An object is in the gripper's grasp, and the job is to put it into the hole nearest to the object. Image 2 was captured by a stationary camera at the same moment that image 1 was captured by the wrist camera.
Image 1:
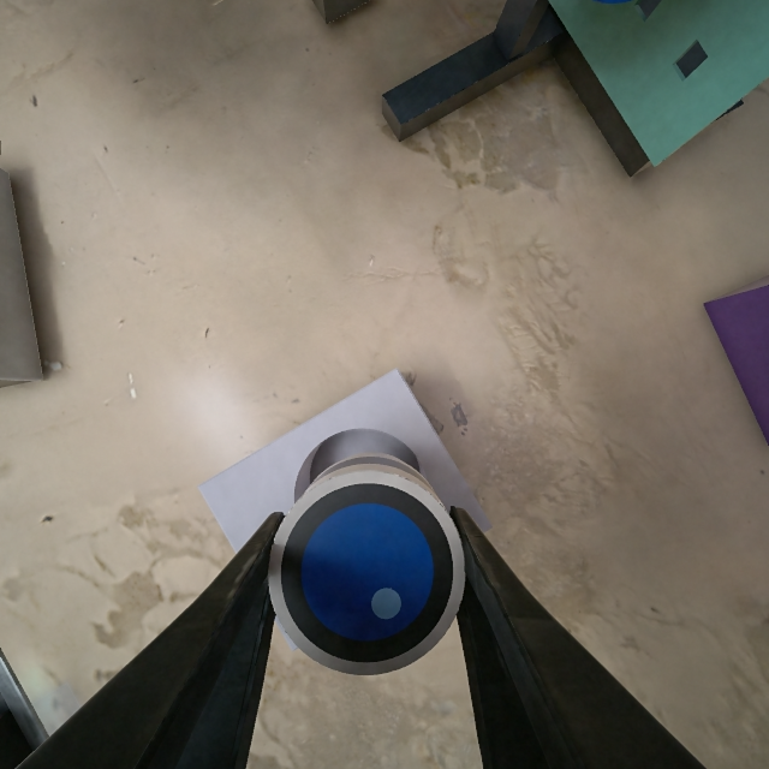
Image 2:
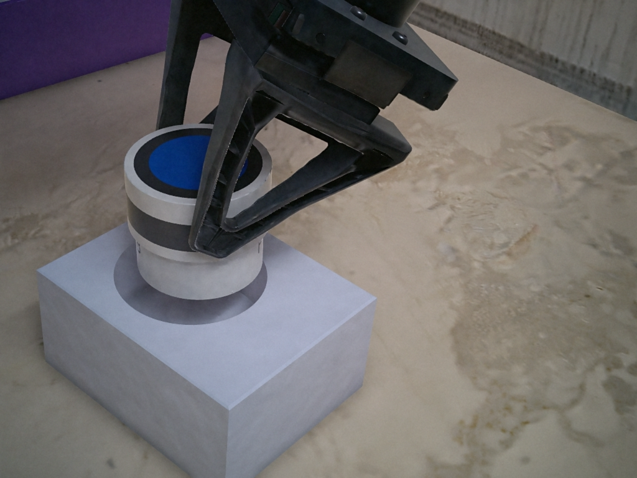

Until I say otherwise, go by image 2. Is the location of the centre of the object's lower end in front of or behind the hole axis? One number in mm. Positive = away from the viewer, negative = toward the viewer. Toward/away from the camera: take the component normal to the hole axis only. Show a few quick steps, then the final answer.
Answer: Image 2: leading end at [200, 259], hole at [191, 273]
Image 1: leading end at [371, 509], hole at [361, 496]
Let g be the gap along the axis, d the offset away from image 2's camera, and s the offset to the right in image 2
s ≈ 3.4 mm
In image 2 it looks 5.4 mm out along the axis: 0.77 g + 0.64 d = 5.4
In image 1 it looks 5.1 mm across the axis (right is positive): 1.0 d - 0.08 s = 5.1
Solving: g = 2.5 mm, d = 5.4 mm
So: 5.4
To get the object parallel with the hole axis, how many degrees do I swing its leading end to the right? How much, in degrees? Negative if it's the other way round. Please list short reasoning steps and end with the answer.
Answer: Leading end at [200, 259]
30 mm back along its center line: [199, 197]
If it were straight, that would be at [202, 197]
The difference has a component of 2.8 px to the left
At about 2.68 px/mm, that's 2.8 / 2.68 = 1.0 mm
Its tail end leans asin(1.0 / 30) = 2° that way, so its leading end points to the right
So: -2
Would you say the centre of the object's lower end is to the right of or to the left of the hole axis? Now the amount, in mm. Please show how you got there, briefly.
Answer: Leading end at [200, 259], hole at [191, 273]
Gap along the axis ≈ 2.5 mm
Pushed straight in, it lands at [200, 264]
Its miss has a component of 8.7 px to the right
Scale that way ≈ 2.56 px/mm
Offset = 8.7 / 2.56 = 3.4 mm
So: right, 3.4 mm
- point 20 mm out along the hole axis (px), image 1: [358, 515]
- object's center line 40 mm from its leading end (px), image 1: [368, 558]
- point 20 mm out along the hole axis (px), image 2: [192, 232]
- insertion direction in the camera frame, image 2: [-0.09, 0.79, 0.60]
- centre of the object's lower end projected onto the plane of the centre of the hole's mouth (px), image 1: [371, 506]
